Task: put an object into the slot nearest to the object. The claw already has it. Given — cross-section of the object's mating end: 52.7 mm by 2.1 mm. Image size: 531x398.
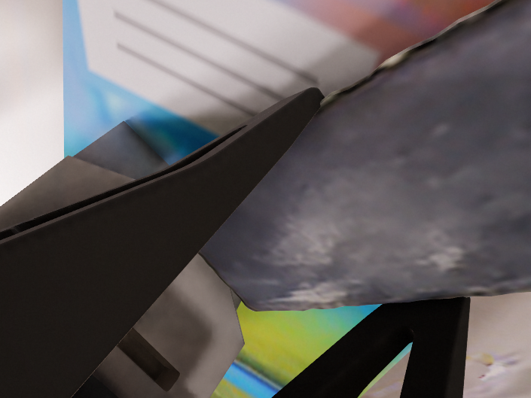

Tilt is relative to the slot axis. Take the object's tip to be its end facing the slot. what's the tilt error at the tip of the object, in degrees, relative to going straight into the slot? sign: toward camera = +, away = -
+6°

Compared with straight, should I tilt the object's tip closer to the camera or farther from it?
Farther from the camera.

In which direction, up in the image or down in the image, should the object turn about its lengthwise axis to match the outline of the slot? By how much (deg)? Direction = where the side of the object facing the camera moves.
1° up

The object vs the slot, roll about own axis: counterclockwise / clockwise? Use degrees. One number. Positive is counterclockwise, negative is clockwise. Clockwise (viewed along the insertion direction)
1

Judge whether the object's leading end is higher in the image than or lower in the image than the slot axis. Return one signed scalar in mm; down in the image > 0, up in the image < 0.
-19.0

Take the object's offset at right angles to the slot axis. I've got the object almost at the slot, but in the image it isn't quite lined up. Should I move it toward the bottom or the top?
bottom

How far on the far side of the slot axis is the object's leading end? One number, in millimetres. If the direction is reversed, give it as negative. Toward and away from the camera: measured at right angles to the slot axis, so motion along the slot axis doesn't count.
28.8

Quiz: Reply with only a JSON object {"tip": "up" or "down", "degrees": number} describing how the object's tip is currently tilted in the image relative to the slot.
{"tip": "down", "degrees": 8}

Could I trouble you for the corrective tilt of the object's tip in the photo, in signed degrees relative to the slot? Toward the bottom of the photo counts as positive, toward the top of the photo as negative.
-8°

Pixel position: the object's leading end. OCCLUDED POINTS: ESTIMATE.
[204, 259]

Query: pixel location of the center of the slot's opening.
[107, 320]

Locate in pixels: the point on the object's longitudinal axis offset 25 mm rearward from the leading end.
[255, 244]

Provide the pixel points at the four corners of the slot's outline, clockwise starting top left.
[21, 256], [42, 239], [181, 374], [167, 393]

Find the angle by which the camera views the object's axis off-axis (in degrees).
37

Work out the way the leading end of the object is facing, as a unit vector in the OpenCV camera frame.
[-0.65, 0.31, 0.70]

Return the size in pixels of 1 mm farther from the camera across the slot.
3.6

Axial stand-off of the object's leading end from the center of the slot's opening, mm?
1.1 mm

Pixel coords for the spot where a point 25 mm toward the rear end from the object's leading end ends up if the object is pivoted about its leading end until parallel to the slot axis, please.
[247, 255]

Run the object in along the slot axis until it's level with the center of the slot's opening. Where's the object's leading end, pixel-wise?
[202, 259]
